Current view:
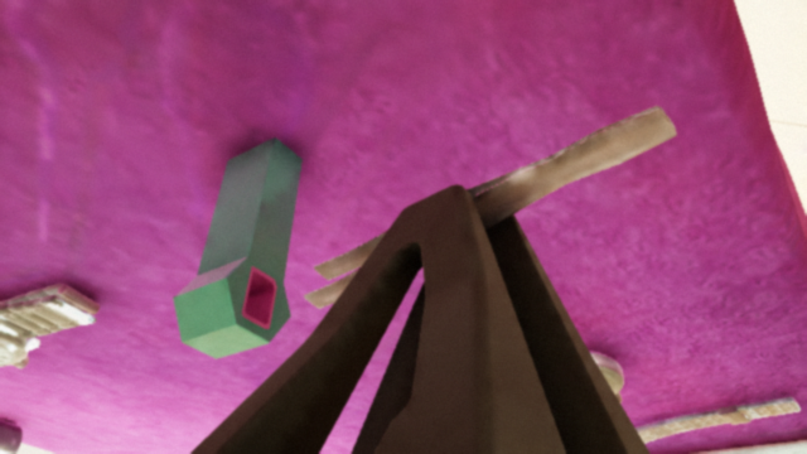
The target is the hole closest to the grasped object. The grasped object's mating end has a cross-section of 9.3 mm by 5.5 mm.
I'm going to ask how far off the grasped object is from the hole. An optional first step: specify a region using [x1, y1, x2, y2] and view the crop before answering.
[180, 230, 390, 440]
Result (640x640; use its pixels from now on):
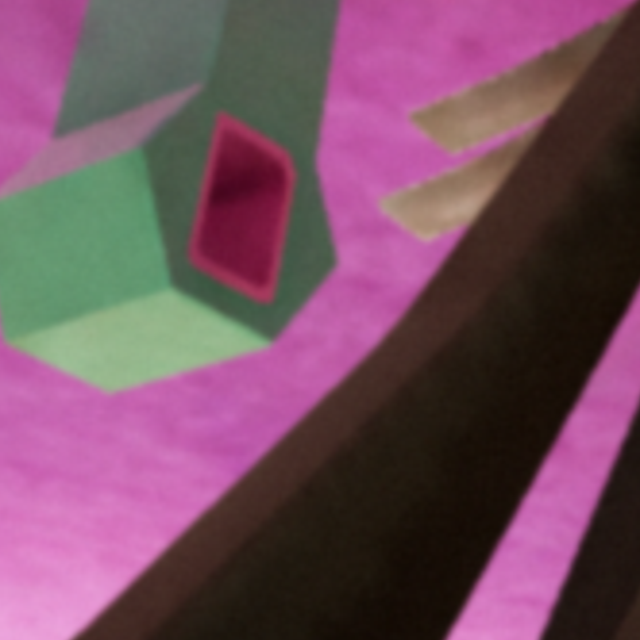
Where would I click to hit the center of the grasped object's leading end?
(412, 178)
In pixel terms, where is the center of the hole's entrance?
(244, 208)
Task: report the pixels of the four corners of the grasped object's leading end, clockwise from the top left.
(402, 112), (449, 151), (423, 246), (373, 207)
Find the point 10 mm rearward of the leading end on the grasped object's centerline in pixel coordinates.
(513, 129)
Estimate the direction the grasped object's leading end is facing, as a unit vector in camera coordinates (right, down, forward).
[-0.76, 0.39, 0.52]
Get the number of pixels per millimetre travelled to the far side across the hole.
9.0
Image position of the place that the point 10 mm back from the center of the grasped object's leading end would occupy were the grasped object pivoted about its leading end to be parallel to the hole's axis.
(520, 142)
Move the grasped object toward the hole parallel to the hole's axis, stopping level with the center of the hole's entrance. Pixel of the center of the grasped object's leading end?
(224, 240)
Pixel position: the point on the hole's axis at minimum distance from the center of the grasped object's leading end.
(430, 145)
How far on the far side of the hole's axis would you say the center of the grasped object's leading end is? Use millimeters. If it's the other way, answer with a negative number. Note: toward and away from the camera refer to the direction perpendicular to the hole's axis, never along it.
-3
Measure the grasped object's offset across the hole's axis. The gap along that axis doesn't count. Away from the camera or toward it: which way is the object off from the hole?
toward
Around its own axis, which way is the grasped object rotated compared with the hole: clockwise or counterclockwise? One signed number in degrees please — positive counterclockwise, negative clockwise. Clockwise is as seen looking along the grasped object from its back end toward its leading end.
-11
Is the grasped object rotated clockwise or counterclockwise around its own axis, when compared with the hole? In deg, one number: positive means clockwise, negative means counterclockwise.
11
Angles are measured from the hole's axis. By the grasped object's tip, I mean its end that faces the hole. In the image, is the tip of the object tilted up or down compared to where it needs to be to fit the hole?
down
